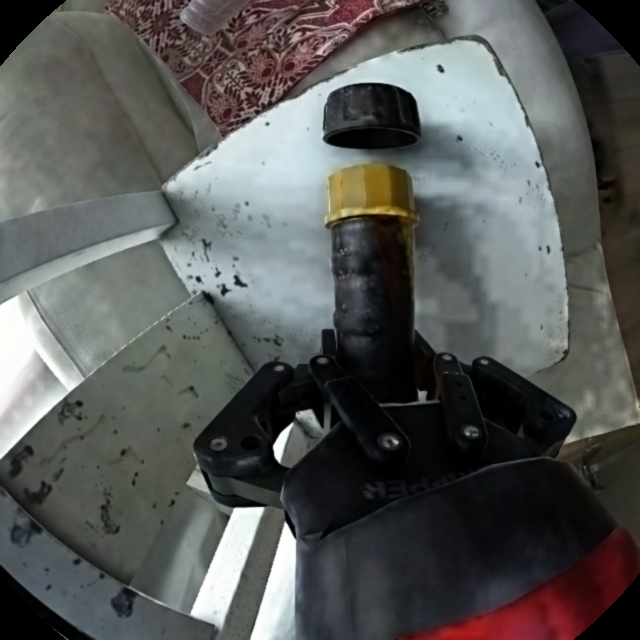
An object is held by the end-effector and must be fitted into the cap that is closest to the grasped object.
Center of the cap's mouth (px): [372, 139]
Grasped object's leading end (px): [369, 180]
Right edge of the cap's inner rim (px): [417, 140]
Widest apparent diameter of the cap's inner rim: 90 px
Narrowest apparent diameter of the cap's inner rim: 21 px
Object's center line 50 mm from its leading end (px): [374, 270]
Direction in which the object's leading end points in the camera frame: [-0.04, -0.99, -0.12]
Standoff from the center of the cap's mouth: 22.1 mm
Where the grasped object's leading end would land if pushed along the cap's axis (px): [367, 142]
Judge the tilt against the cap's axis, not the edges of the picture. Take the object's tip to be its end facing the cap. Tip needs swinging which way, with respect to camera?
Toward the camera.
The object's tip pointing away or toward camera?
away
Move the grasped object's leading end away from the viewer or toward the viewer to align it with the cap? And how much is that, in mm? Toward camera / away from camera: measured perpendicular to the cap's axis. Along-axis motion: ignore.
Hard to tell from this view: somewhere between 13.0 mm toward and 3.0 mm toward. I'd look again from closer, or from another side.
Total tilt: 15 degrees
